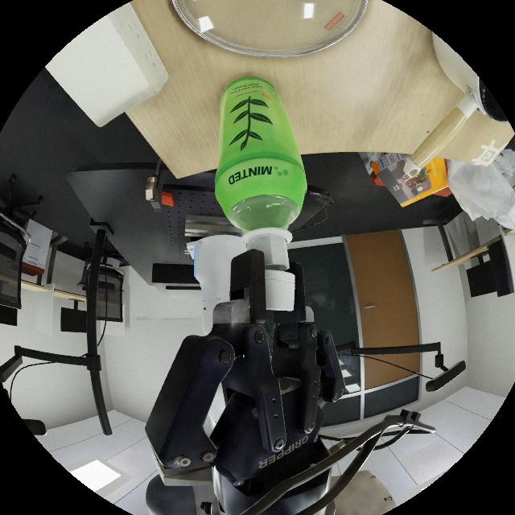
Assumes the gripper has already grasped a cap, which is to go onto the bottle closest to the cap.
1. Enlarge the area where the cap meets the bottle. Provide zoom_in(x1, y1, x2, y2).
zoom_in(220, 250, 320, 350)
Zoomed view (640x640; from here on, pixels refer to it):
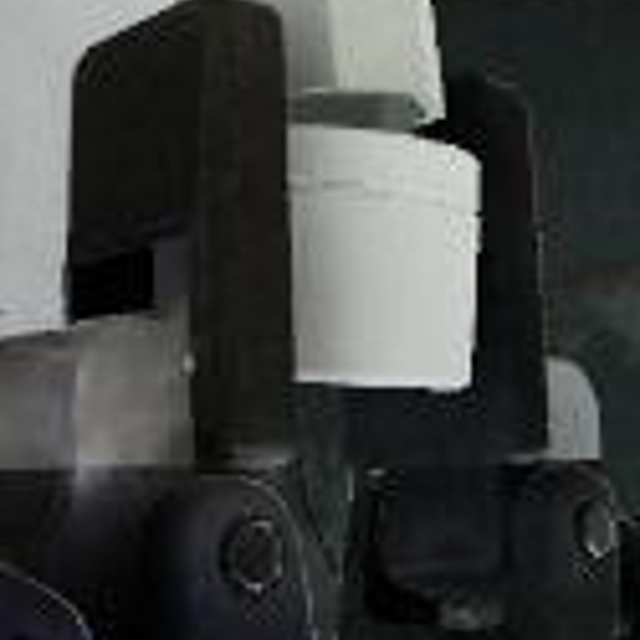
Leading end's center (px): [317, 154]
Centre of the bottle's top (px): [315, 123]
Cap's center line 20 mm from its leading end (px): [305, 373]
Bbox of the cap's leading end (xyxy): [157, 121, 477, 180]
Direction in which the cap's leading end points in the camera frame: [0.06, -0.97, 0.25]
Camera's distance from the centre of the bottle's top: 11.6 cm
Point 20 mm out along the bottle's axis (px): [336, 340]
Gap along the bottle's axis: 2.9 mm
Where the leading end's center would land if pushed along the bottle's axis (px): [314, 124]

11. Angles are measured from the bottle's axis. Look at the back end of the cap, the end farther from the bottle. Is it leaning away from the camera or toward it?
Away

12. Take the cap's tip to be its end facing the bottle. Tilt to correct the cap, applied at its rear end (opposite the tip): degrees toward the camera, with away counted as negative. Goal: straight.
2°

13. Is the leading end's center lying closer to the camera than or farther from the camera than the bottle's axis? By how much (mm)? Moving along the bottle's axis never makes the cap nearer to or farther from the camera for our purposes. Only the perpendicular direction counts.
Farther, 0.1 mm

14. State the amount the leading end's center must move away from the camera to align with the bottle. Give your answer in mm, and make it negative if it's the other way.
-0.1

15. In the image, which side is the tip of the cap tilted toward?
Right

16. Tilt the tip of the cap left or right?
Left
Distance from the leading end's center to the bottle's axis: 0.2 mm
